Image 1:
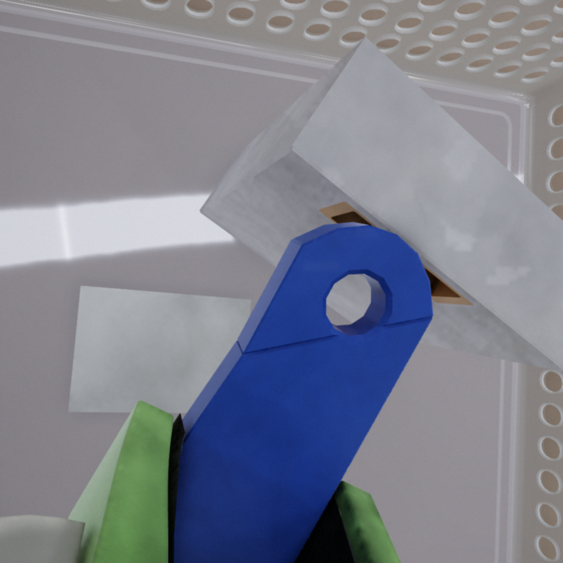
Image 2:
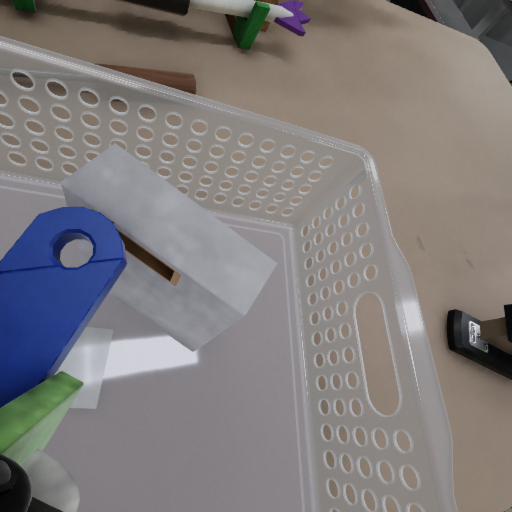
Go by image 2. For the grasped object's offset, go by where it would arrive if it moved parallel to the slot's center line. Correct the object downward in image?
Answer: Yes

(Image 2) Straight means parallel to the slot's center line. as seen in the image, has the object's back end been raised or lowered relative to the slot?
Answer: it's been lowered.

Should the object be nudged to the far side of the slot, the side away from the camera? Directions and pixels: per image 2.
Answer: Yes

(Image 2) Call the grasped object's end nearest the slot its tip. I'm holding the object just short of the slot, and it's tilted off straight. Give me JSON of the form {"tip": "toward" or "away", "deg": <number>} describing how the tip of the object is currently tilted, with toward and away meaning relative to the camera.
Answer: {"tip": "toward", "deg": 10}
